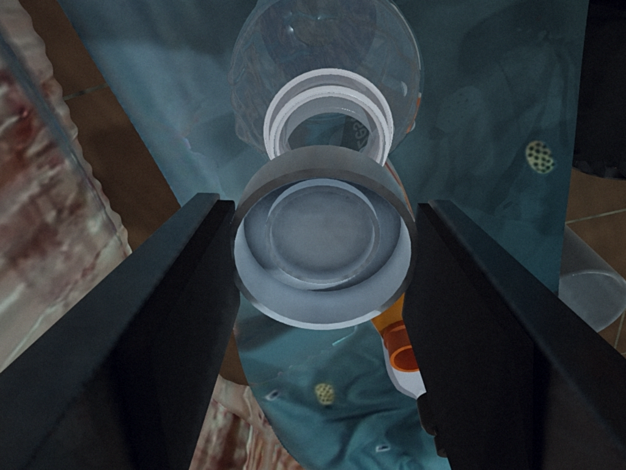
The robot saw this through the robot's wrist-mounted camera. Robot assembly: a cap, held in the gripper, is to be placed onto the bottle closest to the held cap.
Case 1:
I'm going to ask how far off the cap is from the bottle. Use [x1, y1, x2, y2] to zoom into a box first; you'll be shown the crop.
[140, 60, 510, 430]
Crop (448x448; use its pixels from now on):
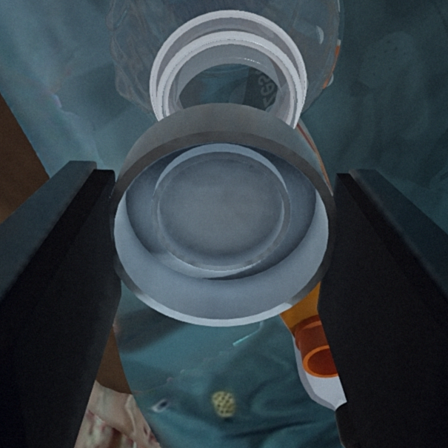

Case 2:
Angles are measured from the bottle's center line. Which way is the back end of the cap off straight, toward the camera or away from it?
Toward the camera, by 6°.

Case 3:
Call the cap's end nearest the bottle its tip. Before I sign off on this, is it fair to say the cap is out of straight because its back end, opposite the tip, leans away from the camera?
No

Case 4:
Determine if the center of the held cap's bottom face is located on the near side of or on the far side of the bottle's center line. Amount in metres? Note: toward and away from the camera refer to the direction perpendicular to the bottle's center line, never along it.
near side, 0.0028 m

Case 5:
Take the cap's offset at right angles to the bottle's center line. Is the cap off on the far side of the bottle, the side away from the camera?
No

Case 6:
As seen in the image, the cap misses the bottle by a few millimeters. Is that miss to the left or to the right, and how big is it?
To the left, 2.9 mm

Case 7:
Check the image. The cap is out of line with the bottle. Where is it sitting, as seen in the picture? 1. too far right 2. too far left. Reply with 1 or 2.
2

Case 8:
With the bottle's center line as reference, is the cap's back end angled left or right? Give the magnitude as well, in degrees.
left, 1°
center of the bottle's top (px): (230, 118)
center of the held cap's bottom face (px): (220, 199)
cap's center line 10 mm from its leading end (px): (220, 232)
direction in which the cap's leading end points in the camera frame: [0.01, -0.51, 0.86]
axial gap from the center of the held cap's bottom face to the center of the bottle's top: 0.0362 m
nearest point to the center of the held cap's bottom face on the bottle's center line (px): (238, 212)
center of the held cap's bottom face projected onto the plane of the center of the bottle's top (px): (216, 107)
